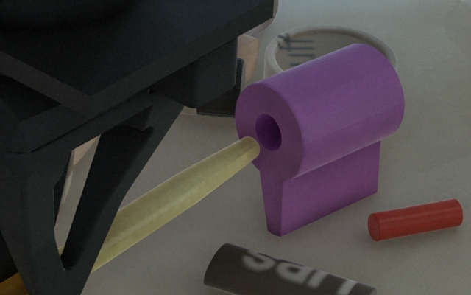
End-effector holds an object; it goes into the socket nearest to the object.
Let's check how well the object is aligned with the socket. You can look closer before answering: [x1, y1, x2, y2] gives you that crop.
[140, 80, 290, 230]
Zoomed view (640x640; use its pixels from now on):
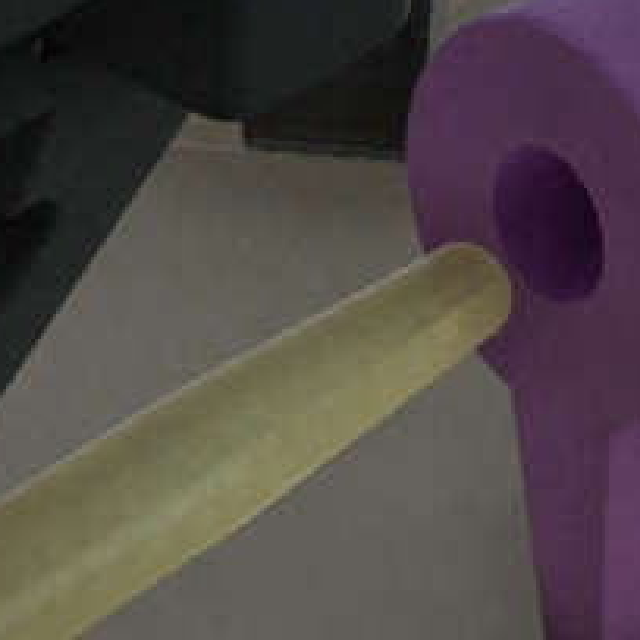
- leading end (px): (482,280)
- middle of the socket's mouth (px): (548,225)
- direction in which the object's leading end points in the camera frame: [0.62, -0.41, 0.66]
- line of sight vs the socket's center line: 53°
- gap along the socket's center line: 5.5 mm
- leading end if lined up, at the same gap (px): (492,249)
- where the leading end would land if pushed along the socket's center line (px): (538,257)
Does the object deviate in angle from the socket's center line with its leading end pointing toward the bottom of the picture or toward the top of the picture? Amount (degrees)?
up, 8°
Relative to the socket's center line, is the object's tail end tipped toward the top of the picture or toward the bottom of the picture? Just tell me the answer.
down
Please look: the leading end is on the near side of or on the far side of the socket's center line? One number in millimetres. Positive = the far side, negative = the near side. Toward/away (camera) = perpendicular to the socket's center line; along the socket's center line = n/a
+2.6
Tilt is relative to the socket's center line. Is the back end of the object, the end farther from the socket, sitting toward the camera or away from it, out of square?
Toward the camera
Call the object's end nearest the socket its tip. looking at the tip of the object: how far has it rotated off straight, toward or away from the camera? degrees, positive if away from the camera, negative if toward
+6°
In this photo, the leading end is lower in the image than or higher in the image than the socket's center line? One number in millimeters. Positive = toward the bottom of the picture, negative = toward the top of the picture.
+1.9
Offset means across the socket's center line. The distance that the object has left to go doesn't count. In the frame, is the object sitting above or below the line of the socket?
Below
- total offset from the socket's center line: 3.2 mm
